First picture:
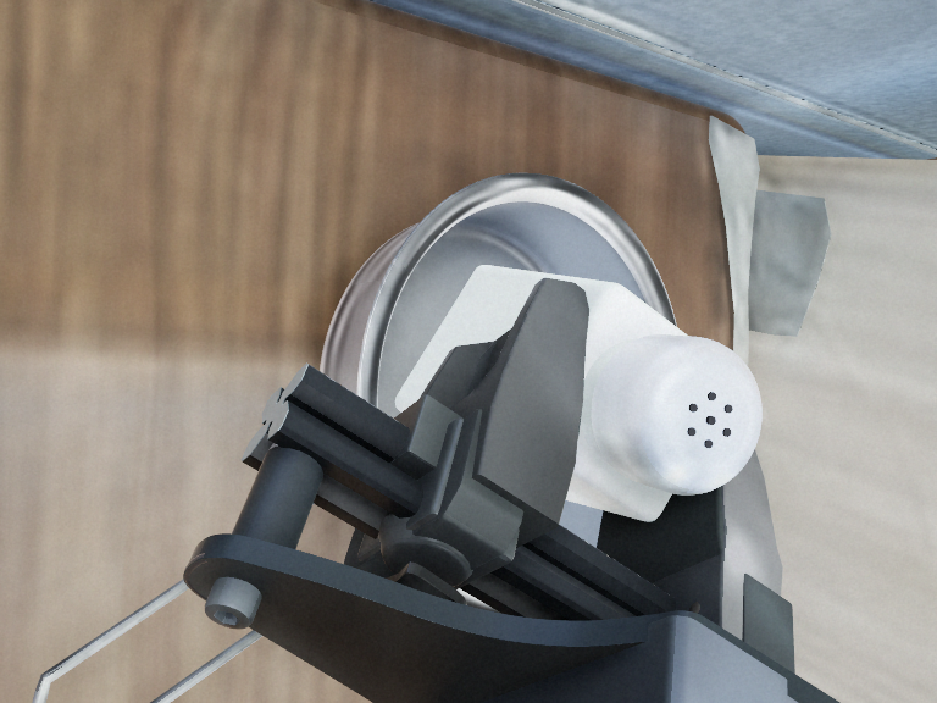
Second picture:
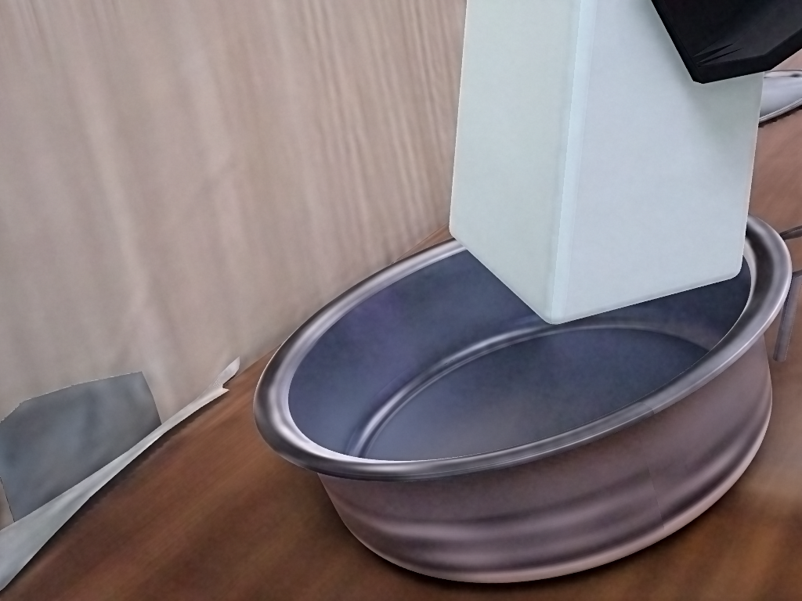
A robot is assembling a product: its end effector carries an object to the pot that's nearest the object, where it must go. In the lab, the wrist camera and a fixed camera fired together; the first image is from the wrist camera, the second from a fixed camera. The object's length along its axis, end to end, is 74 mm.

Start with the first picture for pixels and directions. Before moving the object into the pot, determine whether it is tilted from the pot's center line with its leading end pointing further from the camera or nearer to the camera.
further
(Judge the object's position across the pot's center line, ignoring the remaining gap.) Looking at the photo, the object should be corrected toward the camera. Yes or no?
No
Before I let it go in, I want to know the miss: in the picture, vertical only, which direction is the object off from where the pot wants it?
Up
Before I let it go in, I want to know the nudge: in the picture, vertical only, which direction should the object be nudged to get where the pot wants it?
Down
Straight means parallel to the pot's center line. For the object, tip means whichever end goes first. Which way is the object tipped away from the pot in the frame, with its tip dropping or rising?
rising
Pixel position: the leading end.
[499, 376]
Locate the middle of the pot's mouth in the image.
[545, 395]
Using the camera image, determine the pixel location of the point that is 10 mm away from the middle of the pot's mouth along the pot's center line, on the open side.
[577, 396]
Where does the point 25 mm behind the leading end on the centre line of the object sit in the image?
[552, 387]
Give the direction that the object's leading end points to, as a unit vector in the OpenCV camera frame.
[-0.35, -0.05, 0.93]
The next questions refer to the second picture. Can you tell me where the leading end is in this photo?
[584, 256]
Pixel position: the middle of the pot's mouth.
[497, 304]
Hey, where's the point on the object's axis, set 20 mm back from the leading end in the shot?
[596, 136]
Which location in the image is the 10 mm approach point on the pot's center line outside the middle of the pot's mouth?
[481, 257]
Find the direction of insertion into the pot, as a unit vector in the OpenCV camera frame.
[0.34, 0.87, 0.35]
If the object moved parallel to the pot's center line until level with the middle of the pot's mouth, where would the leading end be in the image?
[601, 316]
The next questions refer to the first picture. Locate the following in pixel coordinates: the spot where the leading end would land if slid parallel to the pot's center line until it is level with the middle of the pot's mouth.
[464, 376]
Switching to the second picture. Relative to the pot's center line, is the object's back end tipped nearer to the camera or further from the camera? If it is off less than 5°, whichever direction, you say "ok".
nearer
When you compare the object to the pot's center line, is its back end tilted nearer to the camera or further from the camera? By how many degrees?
8° nearer
